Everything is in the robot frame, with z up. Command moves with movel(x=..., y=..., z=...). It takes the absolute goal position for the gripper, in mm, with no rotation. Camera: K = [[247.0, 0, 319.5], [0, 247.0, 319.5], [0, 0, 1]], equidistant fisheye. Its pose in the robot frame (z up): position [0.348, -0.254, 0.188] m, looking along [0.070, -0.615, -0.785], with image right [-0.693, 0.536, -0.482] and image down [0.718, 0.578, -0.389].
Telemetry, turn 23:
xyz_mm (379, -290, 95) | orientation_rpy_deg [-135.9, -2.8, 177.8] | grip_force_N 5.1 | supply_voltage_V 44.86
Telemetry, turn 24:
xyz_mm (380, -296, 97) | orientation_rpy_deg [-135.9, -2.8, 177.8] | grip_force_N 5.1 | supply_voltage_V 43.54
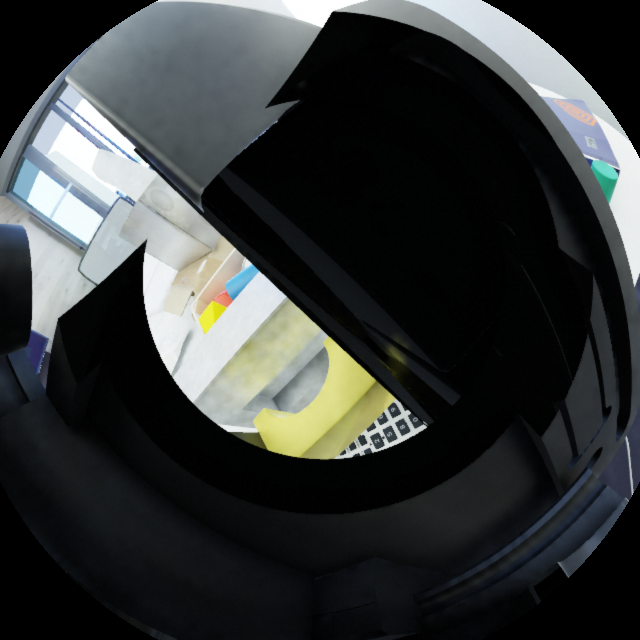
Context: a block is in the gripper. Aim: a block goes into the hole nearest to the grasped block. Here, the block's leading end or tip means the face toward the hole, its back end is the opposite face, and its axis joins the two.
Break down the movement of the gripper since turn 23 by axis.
(1, -6, 2)
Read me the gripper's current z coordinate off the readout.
97 mm
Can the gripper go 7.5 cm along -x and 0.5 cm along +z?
movel(x=305, y=-296, z=102)
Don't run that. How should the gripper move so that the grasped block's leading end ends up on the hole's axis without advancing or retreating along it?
movel(x=380, y=-296, z=97)
